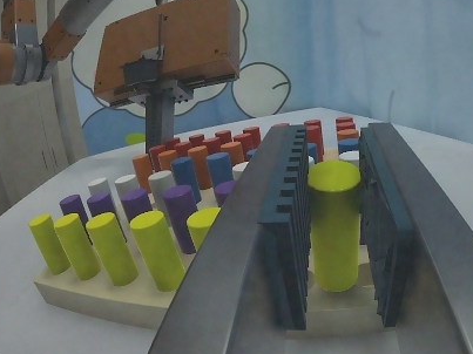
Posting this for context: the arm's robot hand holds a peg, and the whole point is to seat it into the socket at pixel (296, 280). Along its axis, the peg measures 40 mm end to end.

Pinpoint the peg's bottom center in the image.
x=336, y=275
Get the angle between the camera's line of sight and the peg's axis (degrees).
38 degrees
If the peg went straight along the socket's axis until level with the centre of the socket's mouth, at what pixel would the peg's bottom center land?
x=337, y=286
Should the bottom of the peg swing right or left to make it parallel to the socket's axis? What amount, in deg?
Right, 2 degrees
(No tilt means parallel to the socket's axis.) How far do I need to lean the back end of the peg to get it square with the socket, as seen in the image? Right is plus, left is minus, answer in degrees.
-2°
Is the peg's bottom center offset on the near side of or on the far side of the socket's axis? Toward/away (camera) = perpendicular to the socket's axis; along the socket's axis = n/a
Near side
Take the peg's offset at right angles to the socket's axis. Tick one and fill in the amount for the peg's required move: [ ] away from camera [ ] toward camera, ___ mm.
Away from camera, 7 mm
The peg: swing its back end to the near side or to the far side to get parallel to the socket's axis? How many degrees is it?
Far side, 13 degrees
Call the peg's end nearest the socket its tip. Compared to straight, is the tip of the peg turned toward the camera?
No
